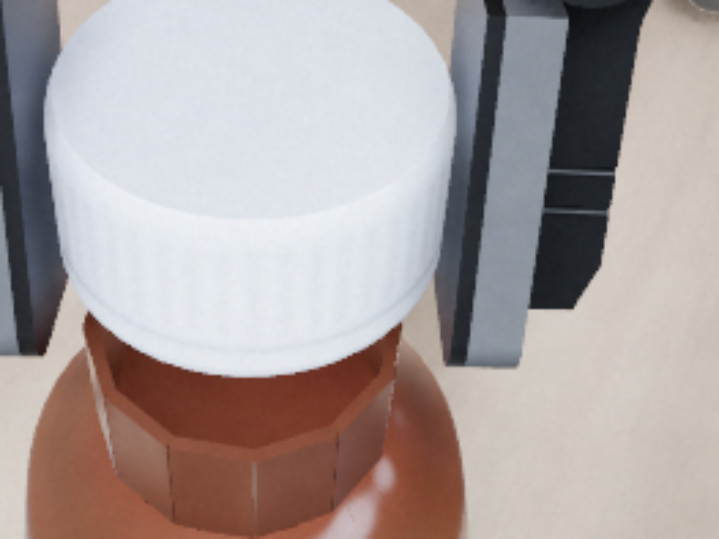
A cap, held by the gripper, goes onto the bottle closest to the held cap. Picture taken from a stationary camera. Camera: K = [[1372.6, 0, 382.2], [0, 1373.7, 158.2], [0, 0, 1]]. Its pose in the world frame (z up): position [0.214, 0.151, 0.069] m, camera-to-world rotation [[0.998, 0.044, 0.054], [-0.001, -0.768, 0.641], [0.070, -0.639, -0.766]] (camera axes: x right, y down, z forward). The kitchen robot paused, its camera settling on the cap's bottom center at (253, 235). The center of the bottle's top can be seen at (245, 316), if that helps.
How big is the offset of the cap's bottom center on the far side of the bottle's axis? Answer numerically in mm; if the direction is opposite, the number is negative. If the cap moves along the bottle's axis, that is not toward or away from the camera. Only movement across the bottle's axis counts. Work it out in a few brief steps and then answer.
Bottom at (253, 235), bottle at (245, 316)
Gap along the axis ≈ 5.8 mm
Pushed straight on, it lands at (253, 268)
Its miss has a component of 48.6 px to the far side
Scale that way ≈ 7.91 px/mm
Offset = 48.6 / 7.91 = 6.1 mm
Final answer: 6.1
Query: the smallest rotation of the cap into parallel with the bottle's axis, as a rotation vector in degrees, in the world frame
[7, 0, 0]
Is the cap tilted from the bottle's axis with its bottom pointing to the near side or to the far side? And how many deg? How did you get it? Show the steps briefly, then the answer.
Bottom at (253, 235)
20 mm back along its center line: (253, 86)
If it were straight, that would be at (252, 105)
The difference has a component of 20.8 px to the far side
At about 7.98 px/mm, that's 20.8 / 7.98 = 2.6 mm
Its rear end leans asin(2.6 / 20) = 7° that way, so its bottom points to the near side
Final answer: 7° to the near side
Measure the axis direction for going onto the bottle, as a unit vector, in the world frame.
[0.00, 0.00, -1.00]
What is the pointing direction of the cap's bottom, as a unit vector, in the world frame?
[0.01, -0.13, -0.99]
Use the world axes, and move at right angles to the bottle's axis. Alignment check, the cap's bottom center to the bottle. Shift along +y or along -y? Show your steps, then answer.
Move right ≈ -0.9 mm, along [1.00, 0.07, 0.00]
Move to the far side ≈ -6.1 mm, along [-0.07, 1.00, 0.00]
y: -0.9 × 0.07 + -6.1 × 1.0 = -6.2 mm
Final answer: -y
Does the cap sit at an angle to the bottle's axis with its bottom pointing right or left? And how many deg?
0°
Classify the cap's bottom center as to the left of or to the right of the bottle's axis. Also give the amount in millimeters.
0.9 mm right
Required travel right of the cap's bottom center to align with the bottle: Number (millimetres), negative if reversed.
-0.9
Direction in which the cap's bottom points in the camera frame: [-0.06, 0.73, 0.68]
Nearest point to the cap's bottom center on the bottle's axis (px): (245, 284)
